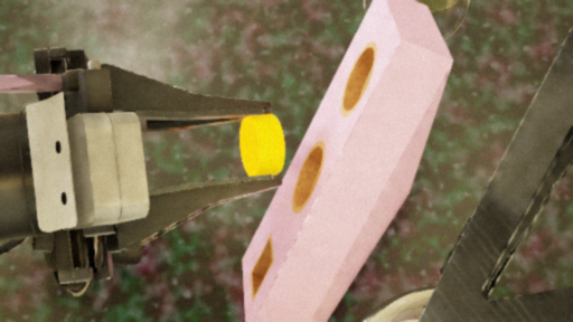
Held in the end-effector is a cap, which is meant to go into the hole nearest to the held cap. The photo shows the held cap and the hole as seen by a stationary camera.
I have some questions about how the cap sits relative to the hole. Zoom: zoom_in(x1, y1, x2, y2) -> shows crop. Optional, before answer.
zoom_in(190, 50, 360, 220)
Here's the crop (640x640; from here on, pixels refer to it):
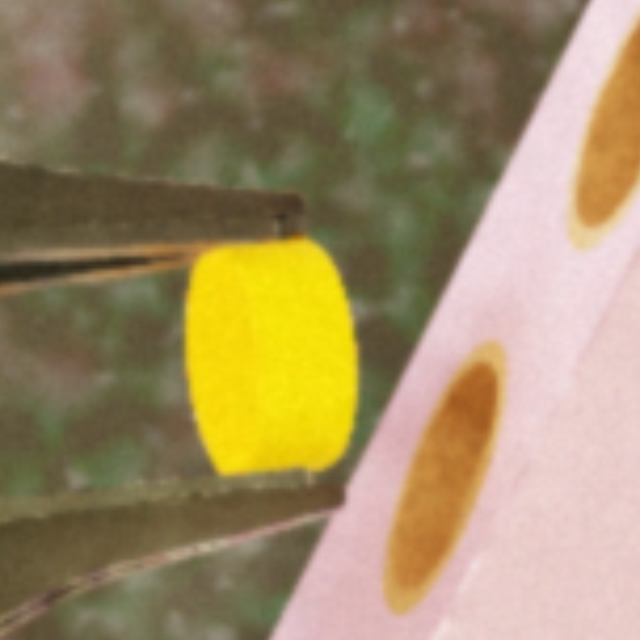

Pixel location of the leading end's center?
[319, 353]

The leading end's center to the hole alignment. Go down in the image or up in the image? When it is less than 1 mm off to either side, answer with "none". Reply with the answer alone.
Down

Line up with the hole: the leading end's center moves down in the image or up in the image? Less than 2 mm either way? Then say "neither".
Down

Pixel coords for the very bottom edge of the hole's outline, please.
[401, 592]

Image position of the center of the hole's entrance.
[444, 476]

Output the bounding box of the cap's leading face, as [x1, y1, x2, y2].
[280, 237, 360, 468]

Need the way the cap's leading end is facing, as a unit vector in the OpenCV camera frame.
[0.93, -0.09, 0.34]

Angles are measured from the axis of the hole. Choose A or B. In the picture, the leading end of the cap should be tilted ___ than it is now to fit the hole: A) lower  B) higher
A

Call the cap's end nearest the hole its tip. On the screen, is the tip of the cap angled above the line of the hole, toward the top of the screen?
Yes

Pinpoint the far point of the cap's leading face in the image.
[280, 346]

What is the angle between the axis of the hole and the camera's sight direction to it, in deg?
75°

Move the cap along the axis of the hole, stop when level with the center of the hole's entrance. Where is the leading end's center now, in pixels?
[466, 408]

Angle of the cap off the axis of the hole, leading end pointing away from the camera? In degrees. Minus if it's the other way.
8

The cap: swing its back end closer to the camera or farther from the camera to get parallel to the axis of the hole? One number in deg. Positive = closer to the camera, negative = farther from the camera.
-8

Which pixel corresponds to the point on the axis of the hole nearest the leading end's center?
[296, 421]

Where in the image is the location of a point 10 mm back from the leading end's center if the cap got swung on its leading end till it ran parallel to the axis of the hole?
[245, 325]
